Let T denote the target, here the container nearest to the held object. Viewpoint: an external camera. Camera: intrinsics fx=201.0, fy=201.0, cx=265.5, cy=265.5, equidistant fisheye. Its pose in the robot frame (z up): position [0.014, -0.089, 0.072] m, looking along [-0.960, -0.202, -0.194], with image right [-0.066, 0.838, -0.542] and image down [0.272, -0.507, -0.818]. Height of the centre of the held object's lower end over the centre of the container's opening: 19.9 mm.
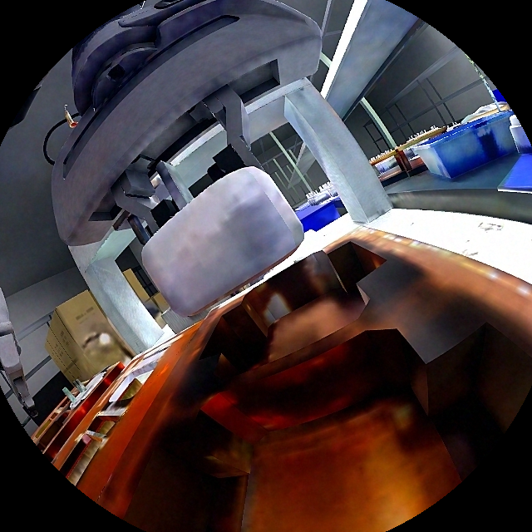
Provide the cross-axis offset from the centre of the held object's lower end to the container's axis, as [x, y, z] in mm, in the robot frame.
[1.4, 3.9, 0.0]
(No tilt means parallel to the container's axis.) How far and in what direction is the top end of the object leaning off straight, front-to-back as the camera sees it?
4° away from the camera
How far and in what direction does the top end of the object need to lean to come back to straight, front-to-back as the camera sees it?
4° toward the camera
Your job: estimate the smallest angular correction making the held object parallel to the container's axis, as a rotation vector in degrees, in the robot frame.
[-1, 4, 0]
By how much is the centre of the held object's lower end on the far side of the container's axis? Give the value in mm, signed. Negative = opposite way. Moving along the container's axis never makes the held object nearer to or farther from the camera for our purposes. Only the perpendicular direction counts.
+2.3
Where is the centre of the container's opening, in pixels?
(282, 297)
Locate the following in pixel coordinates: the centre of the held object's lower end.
(253, 266)
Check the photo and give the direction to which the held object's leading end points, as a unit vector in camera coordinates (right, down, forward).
[0.55, 0.83, 0.12]
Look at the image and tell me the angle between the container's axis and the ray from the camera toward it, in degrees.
69°
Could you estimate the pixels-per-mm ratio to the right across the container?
2.1
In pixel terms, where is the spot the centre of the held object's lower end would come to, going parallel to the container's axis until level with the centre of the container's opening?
(276, 299)
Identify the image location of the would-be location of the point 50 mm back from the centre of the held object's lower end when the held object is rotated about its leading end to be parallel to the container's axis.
(196, 179)
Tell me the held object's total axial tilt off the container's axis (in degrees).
4°
